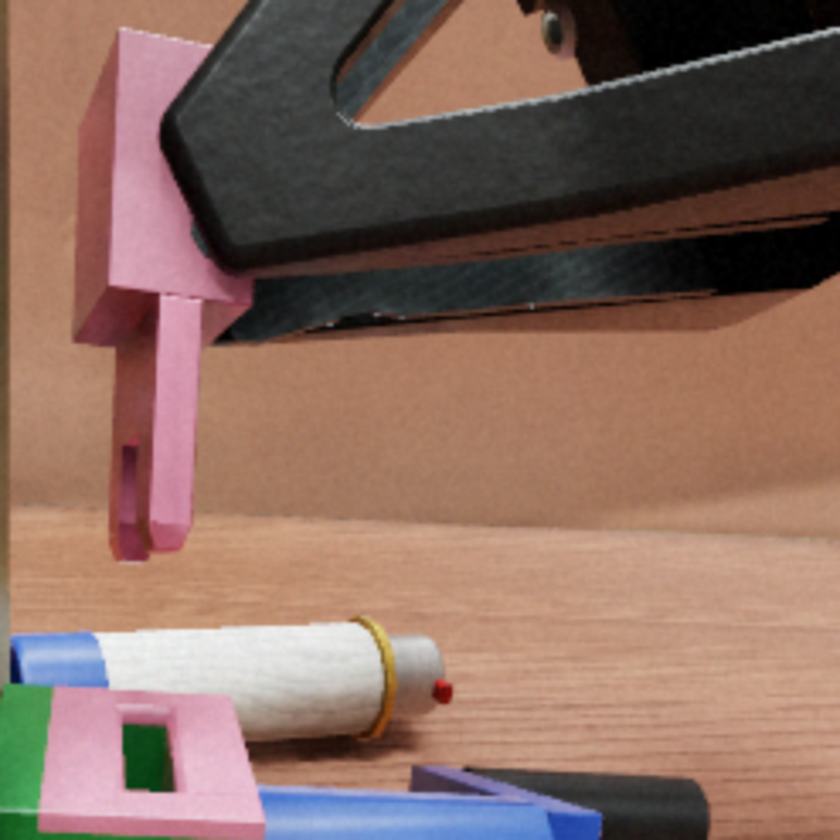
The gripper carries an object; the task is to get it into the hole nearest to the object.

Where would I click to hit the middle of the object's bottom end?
[145, 557]

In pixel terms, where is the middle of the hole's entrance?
[148, 744]

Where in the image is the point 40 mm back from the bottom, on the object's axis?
[164, 147]

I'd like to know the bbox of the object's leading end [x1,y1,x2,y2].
[109, 548, 187, 565]

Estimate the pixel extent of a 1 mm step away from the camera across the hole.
3.9

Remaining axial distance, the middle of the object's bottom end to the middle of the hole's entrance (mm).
15.5 mm

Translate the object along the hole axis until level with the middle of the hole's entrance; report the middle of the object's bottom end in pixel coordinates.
[136, 697]

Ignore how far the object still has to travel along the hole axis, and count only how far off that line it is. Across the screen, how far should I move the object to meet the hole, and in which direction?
1.5 mm to the right

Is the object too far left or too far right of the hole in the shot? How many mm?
Left, 1.5 mm

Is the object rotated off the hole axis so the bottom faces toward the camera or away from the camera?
toward

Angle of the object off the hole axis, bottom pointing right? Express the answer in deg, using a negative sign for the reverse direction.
+1

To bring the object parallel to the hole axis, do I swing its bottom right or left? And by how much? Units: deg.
left, 1°

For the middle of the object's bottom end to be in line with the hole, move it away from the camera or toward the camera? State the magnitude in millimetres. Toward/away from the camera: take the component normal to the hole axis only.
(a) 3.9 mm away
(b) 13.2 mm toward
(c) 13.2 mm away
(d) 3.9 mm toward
b

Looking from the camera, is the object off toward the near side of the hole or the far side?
Far side

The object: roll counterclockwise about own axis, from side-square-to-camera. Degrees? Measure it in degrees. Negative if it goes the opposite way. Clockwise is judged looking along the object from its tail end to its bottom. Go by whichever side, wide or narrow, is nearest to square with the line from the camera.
+13

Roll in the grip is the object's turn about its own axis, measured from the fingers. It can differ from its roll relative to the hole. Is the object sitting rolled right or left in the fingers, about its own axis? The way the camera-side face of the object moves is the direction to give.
right

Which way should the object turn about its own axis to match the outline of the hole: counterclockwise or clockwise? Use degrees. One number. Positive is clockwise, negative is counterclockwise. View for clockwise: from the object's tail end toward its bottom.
+11
